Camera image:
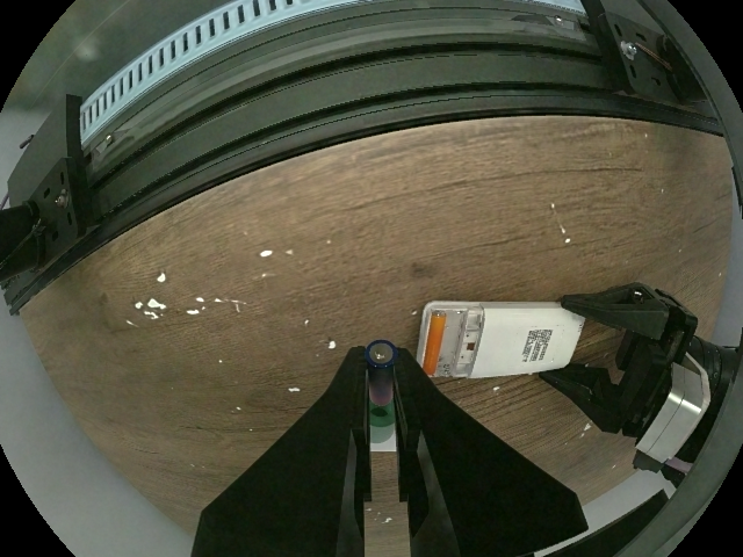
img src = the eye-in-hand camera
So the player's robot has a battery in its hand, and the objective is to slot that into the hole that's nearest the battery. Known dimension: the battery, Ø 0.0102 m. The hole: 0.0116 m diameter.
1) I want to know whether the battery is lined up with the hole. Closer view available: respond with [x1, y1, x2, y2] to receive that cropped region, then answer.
[300, 320, 430, 450]
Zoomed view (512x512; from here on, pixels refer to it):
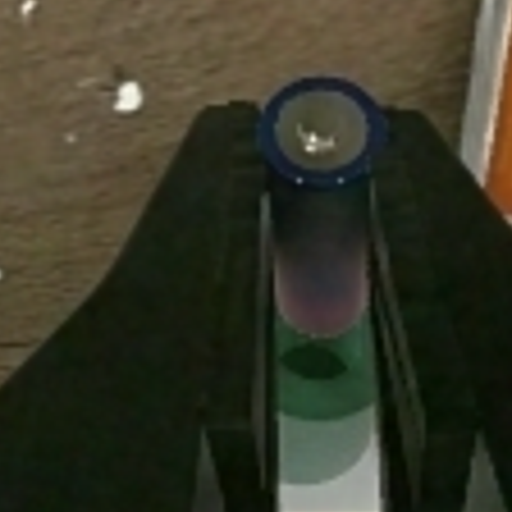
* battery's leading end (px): [322, 296]
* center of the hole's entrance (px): [317, 340]
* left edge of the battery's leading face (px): [277, 289]
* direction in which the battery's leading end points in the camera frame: [0.03, 0.67, 0.75]
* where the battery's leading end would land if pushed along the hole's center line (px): [309, 363]
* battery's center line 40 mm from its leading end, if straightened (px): [356, 108]

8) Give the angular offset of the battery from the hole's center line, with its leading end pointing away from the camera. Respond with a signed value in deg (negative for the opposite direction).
6

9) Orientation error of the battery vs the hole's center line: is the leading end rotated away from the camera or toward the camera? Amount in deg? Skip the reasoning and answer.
away, 6°

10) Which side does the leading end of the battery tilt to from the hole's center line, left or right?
right

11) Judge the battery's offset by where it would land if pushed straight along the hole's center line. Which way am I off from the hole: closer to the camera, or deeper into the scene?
Closer to the camera.

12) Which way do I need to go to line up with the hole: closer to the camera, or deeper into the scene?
Deeper into the scene.
